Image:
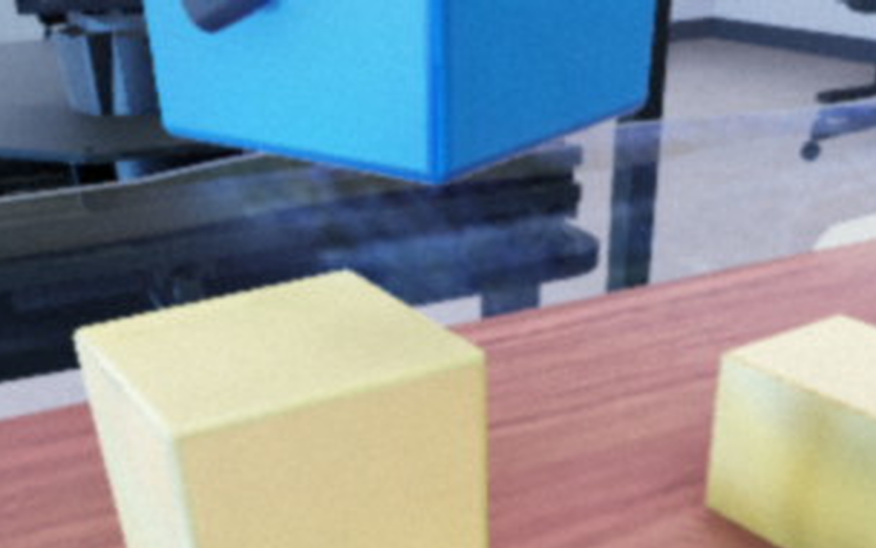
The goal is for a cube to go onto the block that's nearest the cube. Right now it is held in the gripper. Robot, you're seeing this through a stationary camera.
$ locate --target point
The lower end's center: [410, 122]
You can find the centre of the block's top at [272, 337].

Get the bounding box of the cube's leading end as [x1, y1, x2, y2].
[157, 75, 650, 191]
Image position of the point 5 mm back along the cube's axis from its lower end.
[408, 55]
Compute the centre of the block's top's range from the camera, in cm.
10.0 cm
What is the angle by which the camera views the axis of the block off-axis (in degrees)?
69.3
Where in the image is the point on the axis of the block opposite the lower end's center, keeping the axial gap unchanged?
[243, 126]
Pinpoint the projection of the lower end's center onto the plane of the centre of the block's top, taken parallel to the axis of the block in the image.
[421, 336]
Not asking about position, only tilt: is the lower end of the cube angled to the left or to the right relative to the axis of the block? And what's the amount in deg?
0.8° left
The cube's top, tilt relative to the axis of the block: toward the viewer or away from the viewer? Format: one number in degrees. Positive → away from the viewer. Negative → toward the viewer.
-1.6
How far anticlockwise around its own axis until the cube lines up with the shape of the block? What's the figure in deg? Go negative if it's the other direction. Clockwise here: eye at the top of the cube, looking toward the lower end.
-21.9
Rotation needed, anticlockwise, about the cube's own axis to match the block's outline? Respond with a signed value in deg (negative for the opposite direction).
-21.9
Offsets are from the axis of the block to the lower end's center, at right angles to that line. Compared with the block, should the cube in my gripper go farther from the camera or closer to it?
It should go farther from the camera.
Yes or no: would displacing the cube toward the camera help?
No
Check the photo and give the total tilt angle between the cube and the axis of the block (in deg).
1.8
